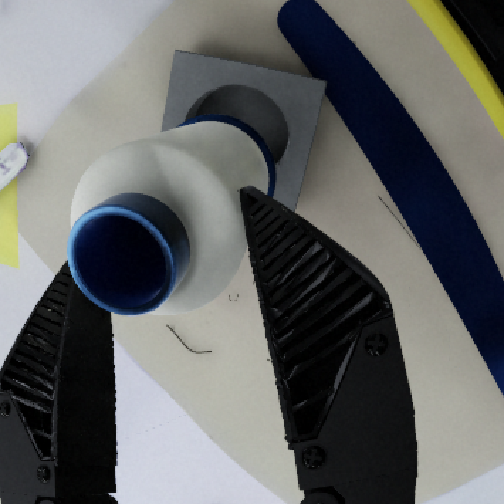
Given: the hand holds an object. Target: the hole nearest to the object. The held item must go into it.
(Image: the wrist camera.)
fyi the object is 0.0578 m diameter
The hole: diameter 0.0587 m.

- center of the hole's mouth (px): (234, 138)
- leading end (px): (215, 175)
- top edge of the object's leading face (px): (217, 113)
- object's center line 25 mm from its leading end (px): (203, 186)
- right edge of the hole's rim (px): (289, 142)
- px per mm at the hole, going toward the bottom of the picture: 1.8
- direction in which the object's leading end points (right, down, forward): [0.30, -0.23, 0.93]
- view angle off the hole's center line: 11 degrees

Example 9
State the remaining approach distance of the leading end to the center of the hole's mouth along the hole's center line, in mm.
Can't tell exactly from nearly end-on: roughly 23 to 48 mm. A look from the side would settle it.
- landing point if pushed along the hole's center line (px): (225, 160)

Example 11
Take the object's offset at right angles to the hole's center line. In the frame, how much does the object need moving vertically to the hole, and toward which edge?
12.1 mm, toward the top edge

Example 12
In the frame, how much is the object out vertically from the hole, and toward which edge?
12.1 mm, toward the bottom edge

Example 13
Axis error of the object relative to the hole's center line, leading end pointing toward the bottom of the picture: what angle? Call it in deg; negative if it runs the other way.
3

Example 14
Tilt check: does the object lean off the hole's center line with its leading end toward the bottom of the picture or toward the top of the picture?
down

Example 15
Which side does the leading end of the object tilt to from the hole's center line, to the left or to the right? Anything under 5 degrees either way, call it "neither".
neither

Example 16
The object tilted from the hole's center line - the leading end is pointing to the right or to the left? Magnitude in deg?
right, 2 degrees
